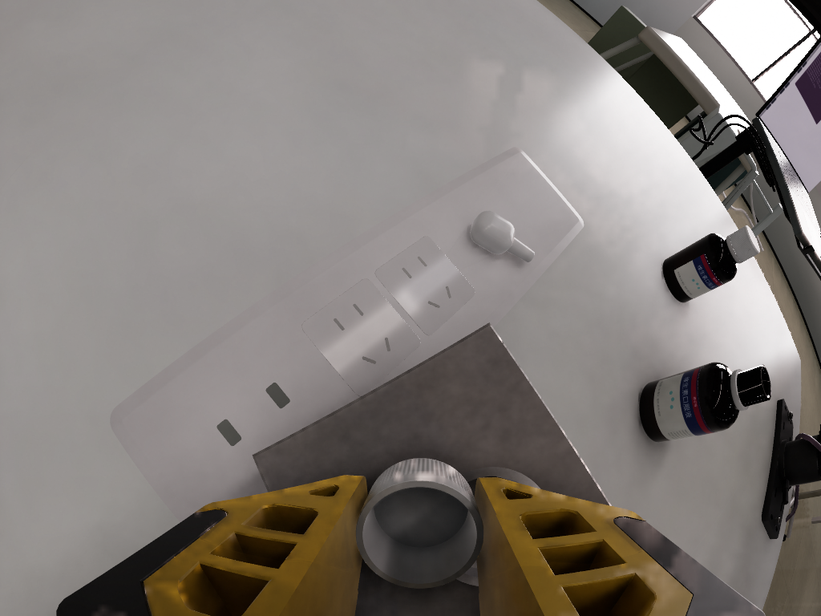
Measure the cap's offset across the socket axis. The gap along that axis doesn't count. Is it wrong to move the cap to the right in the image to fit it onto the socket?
No
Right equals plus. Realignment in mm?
18.5 mm
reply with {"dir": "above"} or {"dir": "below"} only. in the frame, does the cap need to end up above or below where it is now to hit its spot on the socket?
{"dir": "below"}
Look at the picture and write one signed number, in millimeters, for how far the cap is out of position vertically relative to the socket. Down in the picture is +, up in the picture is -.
-7.6 mm
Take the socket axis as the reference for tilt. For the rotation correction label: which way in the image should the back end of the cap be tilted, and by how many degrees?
Left, 3°
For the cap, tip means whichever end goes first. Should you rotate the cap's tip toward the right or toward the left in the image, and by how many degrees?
Toward the right, 3°
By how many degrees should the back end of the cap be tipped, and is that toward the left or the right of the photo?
3°, toward the left.
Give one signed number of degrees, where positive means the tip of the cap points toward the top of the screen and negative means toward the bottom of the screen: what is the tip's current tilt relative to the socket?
18
